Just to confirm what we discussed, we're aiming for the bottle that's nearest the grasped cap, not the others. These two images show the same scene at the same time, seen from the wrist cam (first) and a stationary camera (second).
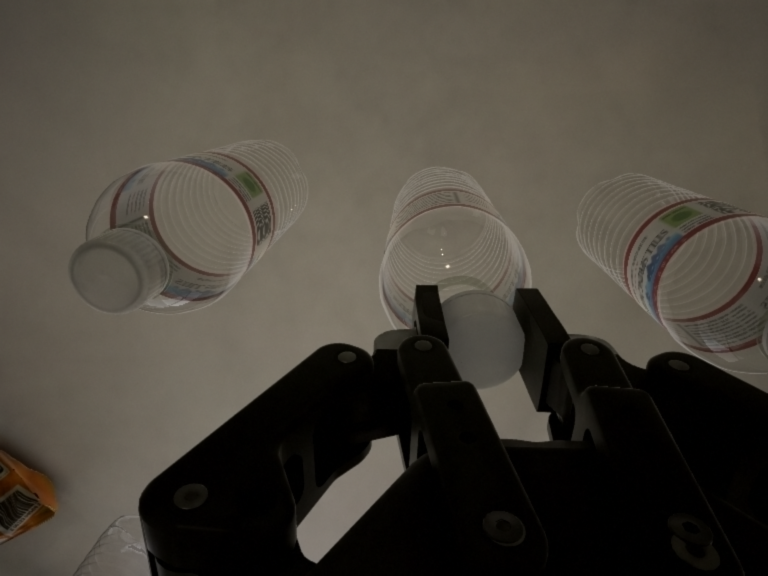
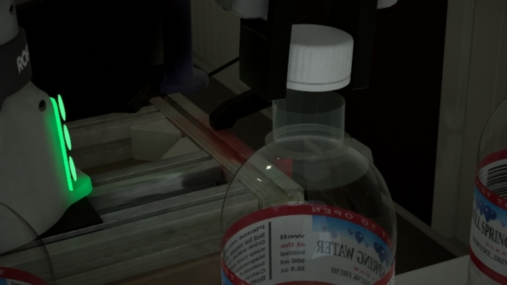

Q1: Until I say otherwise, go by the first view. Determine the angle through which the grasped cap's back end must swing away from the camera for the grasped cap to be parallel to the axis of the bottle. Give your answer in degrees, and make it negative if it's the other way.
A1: -3
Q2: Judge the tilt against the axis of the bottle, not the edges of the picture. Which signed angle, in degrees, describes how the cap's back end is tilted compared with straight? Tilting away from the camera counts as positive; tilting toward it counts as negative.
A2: +3°
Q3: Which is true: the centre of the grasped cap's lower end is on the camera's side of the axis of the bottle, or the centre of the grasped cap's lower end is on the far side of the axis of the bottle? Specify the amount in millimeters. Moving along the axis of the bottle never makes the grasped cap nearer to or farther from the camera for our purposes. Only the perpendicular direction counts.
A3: camera's side, 3 mm
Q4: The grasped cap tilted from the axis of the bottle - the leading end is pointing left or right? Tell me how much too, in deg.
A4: left, 2 deg
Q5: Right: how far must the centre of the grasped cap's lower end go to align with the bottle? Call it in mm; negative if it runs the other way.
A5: -3
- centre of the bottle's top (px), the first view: (459, 315)
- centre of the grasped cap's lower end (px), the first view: (472, 329)
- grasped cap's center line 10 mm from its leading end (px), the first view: (478, 344)
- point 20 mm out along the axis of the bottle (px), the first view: (464, 339)
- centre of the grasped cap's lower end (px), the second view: (308, 76)
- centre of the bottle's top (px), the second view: (308, 138)
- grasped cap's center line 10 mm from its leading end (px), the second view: (310, 48)
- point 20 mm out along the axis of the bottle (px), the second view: (308, 82)
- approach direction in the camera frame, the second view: [0.02, 0.92, 0.39]
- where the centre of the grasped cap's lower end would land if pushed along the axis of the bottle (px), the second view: (307, 133)
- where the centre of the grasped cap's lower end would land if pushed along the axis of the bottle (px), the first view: (467, 305)
